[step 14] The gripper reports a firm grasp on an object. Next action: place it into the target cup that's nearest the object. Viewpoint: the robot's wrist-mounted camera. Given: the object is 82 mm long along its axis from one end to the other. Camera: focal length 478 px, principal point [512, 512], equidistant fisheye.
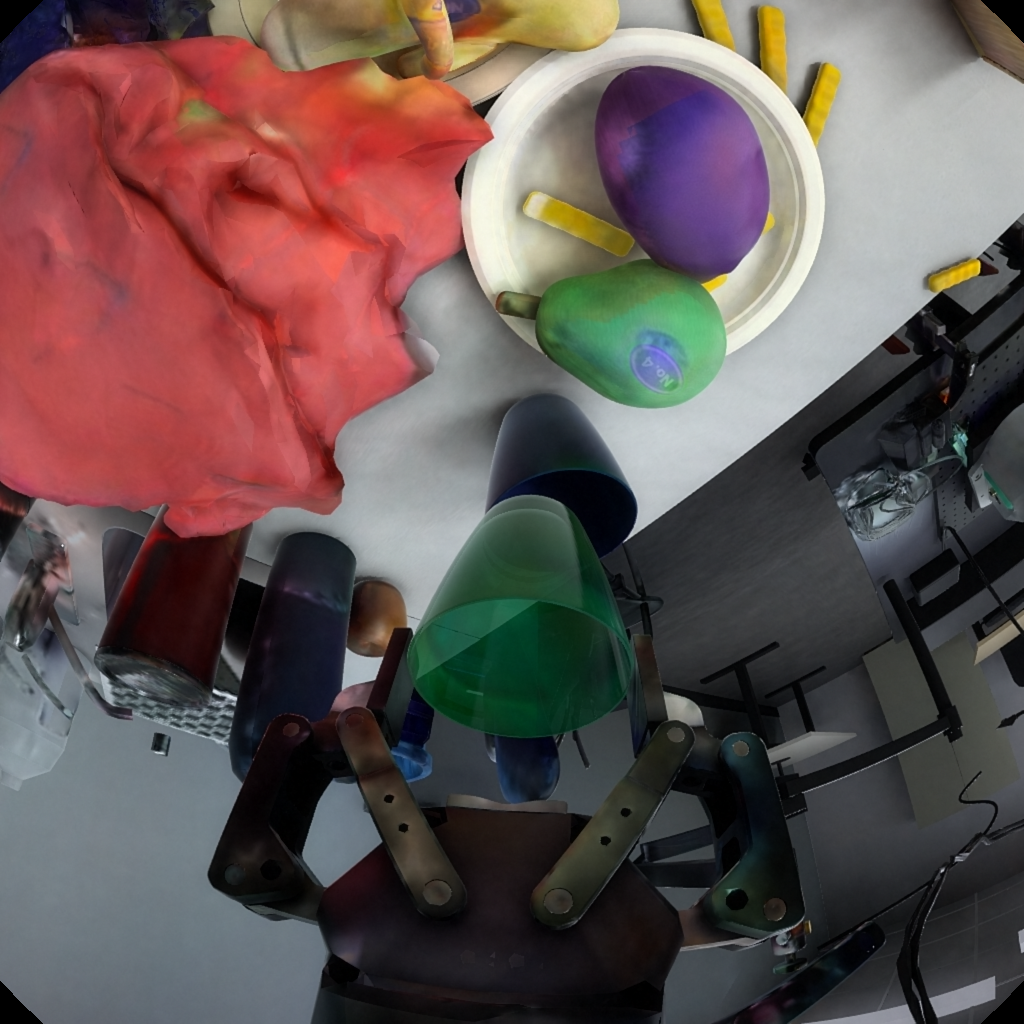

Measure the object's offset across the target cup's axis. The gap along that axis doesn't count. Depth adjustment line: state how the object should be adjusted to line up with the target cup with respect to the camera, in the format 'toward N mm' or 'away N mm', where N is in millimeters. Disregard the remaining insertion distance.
away 7.4 mm

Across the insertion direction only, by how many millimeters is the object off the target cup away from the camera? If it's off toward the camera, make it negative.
-7.4 mm

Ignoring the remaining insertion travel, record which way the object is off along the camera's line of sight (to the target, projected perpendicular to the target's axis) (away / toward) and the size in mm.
Toward, 7.4 mm

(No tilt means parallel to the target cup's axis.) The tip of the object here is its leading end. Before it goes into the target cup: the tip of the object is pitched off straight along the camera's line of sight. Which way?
Away from the lens

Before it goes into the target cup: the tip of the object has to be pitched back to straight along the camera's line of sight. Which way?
Toward the lens

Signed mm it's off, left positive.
16.2 mm

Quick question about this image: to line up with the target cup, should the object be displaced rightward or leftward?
It should be displaced rightward.

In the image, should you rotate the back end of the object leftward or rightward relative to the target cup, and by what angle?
Rightward, 5°

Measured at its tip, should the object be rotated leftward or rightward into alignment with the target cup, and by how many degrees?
Leftward, 5°

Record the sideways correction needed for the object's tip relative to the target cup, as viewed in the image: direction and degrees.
Left, 5°
